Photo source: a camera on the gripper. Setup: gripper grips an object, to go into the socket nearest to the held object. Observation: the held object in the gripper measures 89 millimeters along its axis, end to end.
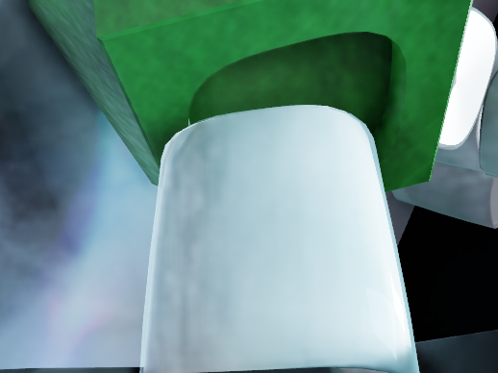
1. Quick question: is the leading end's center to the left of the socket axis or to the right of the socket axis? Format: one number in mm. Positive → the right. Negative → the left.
-15.9

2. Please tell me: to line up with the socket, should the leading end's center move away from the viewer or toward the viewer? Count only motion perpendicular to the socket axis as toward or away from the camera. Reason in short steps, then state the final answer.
Leading end at [272, 184], socket at [301, 130]
Gap along the axis ≈ 9.7 mm
Pushed straight in, it lands at [267, 164]
Its miss has a component of 21.5 px away from the viewer
Scale that way ≈ 1.75 px/mm
Offset = 21.5 / 1.75 = 12.3 mm
So: Toward

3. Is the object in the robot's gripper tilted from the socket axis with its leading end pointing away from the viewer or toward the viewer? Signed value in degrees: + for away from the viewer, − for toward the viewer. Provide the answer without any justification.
8

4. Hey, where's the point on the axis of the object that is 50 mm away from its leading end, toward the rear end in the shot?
[278, 300]

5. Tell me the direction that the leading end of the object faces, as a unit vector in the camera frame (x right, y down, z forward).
[-0.03, -0.79, 0.62]
